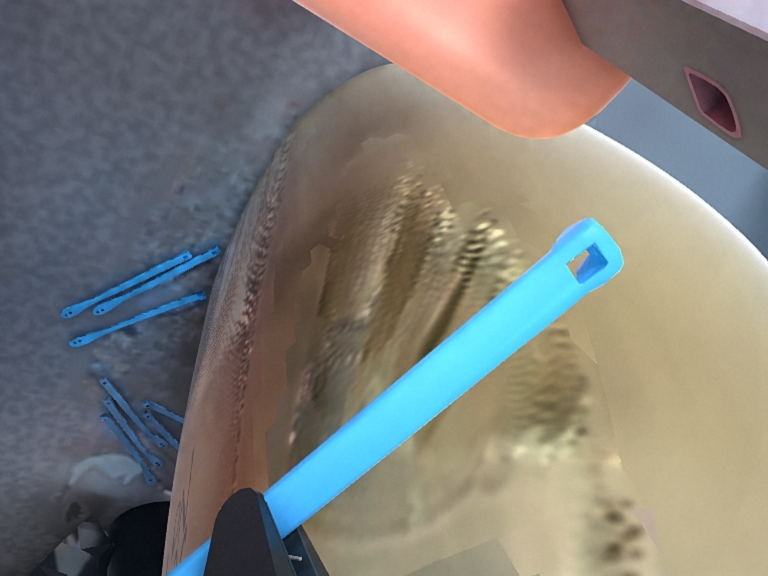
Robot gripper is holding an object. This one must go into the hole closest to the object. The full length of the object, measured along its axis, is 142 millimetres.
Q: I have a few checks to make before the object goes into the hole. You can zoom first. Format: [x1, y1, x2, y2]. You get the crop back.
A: [308, 0, 768, 460]
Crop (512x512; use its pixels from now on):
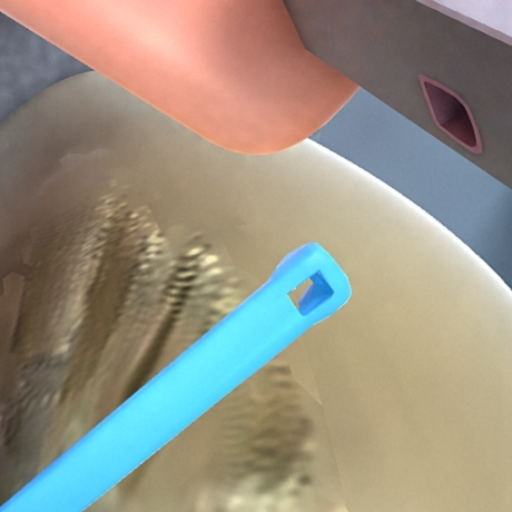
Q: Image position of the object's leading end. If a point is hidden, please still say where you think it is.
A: [334, 262]
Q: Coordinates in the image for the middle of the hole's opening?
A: [451, 115]
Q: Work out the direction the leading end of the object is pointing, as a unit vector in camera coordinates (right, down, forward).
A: [0.77, -0.63, -0.08]
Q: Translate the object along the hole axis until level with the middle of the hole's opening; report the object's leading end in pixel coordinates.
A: [507, 141]
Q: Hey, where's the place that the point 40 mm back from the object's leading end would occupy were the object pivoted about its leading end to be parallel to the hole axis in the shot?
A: [88, 435]
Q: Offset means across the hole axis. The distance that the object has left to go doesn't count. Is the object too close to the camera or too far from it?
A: Too close
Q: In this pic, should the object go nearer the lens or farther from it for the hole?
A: Farther
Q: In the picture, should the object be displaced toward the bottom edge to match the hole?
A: No
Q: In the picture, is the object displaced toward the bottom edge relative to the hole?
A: Yes
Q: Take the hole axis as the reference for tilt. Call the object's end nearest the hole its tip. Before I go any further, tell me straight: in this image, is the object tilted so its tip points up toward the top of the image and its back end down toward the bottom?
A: Yes
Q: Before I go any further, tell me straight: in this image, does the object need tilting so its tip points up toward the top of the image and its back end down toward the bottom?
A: No
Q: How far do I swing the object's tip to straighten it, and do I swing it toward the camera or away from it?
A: 7°, toward the camera
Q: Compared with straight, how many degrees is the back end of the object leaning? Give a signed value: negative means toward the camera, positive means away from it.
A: -7°
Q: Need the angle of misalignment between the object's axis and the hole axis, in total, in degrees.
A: 7°
